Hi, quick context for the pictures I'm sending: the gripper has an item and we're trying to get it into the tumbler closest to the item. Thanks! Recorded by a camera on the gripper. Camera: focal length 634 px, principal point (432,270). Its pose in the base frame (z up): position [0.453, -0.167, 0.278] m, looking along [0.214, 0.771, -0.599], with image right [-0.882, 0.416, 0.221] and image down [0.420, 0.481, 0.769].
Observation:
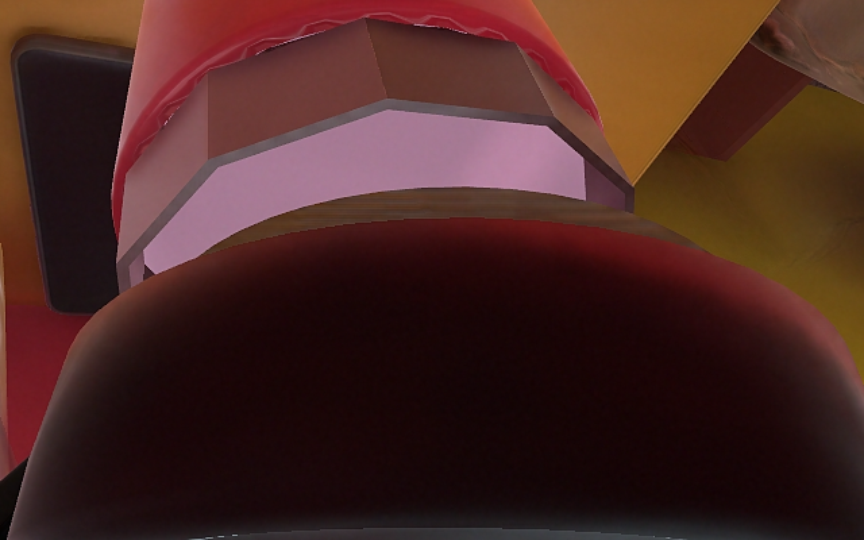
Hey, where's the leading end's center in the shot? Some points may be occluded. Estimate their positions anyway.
(451,376)
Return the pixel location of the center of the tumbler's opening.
(394,309)
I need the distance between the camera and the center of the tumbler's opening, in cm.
9.8 cm
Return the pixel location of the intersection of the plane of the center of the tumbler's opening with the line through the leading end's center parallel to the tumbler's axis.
(422,272)
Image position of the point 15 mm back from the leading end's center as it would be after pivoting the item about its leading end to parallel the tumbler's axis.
(482,490)
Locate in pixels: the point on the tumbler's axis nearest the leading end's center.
(418,410)
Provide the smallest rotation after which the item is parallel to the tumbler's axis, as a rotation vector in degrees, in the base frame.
[-3, -14, 0]
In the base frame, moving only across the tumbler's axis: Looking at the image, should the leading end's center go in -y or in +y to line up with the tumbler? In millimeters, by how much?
+y, 5.4 mm
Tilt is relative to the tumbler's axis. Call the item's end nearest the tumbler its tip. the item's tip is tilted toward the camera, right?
yes
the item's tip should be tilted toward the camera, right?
no
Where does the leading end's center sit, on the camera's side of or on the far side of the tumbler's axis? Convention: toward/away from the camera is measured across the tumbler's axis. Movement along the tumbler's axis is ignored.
Camera's side
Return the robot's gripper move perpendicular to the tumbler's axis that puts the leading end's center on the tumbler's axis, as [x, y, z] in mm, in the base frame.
[7.4, 5.4, 0.0]
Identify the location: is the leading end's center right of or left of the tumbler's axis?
Right
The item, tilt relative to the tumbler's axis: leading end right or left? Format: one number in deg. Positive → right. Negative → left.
+14.3
